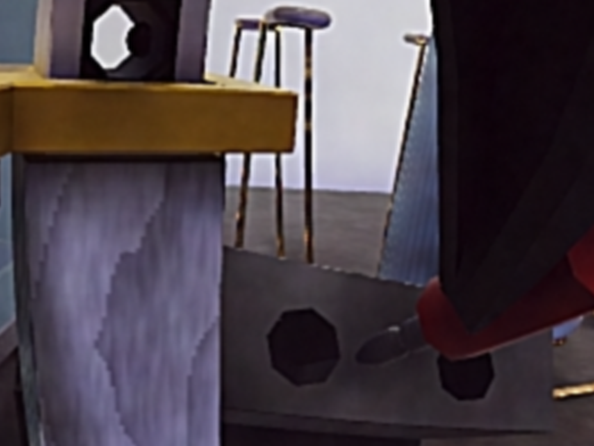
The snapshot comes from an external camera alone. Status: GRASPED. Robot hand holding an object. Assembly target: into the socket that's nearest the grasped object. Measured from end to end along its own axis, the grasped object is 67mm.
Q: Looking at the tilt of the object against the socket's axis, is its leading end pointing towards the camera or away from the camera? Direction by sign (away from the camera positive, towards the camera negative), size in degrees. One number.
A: -2

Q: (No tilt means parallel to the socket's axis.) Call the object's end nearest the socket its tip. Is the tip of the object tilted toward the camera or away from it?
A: toward

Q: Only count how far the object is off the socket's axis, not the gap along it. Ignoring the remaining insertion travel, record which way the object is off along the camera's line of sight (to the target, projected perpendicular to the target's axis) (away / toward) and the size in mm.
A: Away, 10.4 mm

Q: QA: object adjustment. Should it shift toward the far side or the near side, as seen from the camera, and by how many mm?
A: Near side, 10.4 mm

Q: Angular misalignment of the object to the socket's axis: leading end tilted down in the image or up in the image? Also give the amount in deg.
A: 6° down

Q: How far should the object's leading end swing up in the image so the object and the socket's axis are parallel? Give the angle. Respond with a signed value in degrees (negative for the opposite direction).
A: 6

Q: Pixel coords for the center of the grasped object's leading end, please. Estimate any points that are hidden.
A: [360, 357]

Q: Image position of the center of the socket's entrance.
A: [304, 347]

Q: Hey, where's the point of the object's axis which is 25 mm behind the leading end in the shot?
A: [429, 328]

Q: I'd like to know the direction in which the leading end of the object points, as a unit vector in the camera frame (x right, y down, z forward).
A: [-0.58, 0.40, 0.70]

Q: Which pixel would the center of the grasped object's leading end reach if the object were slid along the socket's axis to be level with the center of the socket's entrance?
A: [354, 359]

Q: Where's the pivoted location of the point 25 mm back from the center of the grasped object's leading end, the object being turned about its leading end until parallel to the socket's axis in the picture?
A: [428, 343]

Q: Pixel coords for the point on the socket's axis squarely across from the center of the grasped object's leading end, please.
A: [309, 345]
